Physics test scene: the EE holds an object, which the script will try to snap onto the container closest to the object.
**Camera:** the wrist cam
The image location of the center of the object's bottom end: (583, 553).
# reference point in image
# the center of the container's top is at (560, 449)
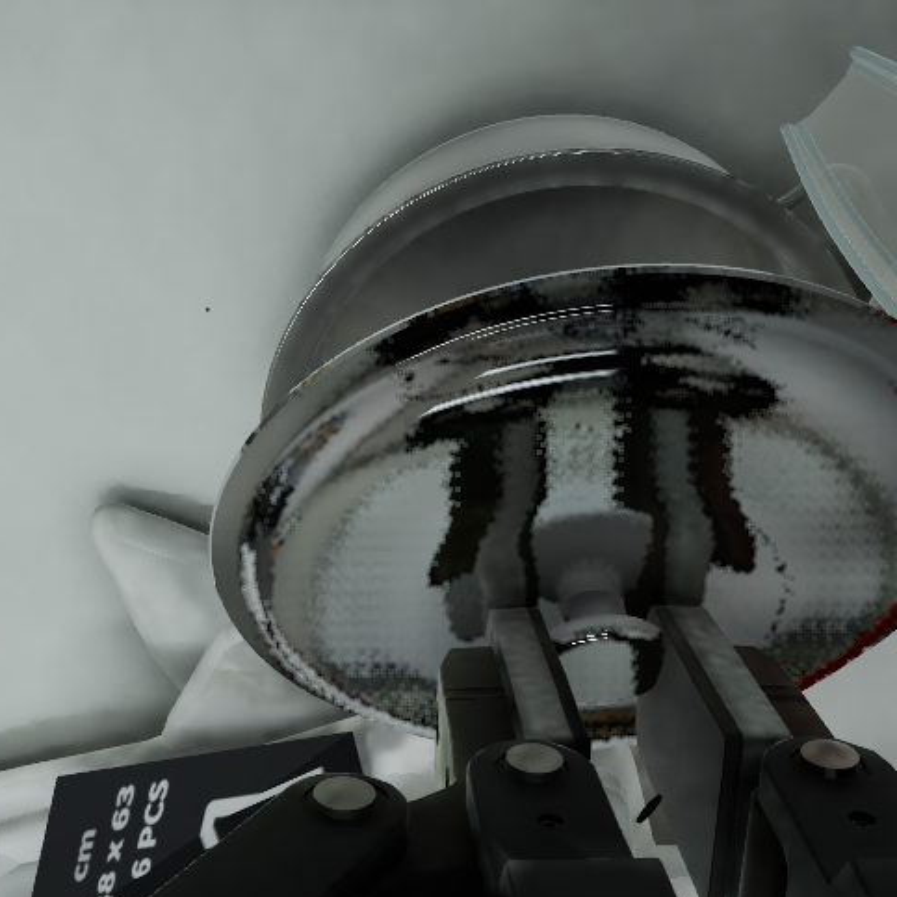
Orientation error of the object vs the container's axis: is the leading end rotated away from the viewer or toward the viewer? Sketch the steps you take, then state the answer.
If it were straight, the object would be seen about 37° from end-on
It's seen about 54° from end-on
Its back end leans 54 - 37 = 17° away from the viewer, so its leading end points toward the viewer
=> toward
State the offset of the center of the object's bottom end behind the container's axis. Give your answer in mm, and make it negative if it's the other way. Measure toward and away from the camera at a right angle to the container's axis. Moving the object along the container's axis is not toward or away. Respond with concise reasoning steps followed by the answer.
Leading end at (583, 553), container at (560, 449)
Gap along the axis ≈ 49.6 mm
Pushed straight on, it lands at (545, 371)
Its miss has a component of 80.1 px toward the viewer
Scale that way ≈ 5.3 px/mm
Offset = 80.1 / 5.3 = 15.1 mm
=> -15.1
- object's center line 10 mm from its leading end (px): (593, 617)
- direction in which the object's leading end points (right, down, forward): [0.01, -0.82, 0.58]
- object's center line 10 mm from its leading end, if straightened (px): (593, 601)
